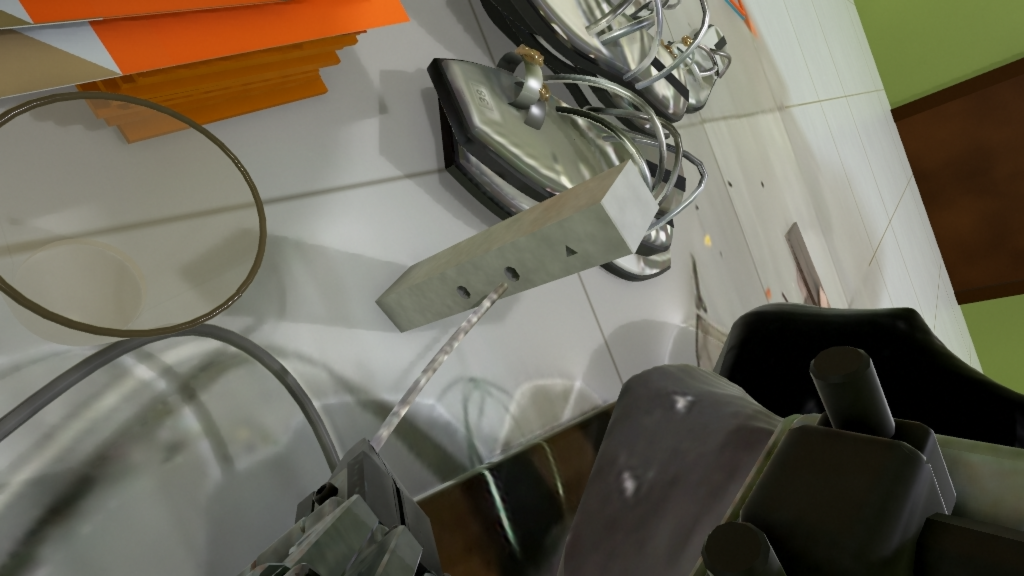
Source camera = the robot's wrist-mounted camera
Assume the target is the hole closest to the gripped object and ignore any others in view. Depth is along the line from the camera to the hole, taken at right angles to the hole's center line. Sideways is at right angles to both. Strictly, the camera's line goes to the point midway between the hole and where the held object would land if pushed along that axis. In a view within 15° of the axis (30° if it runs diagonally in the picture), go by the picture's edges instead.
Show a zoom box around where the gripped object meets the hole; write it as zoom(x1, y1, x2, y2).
zoom(460, 240, 560, 340)
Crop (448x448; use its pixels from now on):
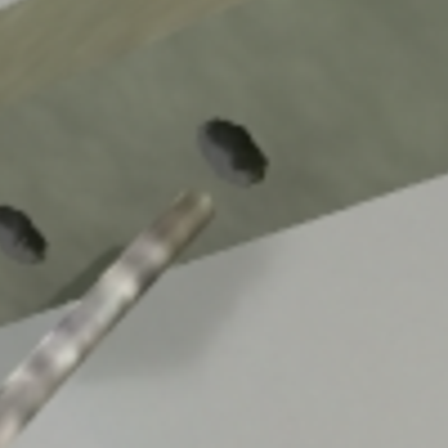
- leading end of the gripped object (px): [198, 203]
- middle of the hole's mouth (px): [231, 152]
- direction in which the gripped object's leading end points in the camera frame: [0.45, -0.60, 0.66]

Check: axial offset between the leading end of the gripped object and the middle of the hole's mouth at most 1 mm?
no
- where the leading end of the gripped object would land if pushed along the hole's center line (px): [247, 140]

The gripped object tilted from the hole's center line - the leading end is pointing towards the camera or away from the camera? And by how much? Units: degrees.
1° towards

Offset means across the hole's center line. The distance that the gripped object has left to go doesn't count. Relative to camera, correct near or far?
Far

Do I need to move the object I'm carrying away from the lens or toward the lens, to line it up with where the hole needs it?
I need to move it away from the lens.
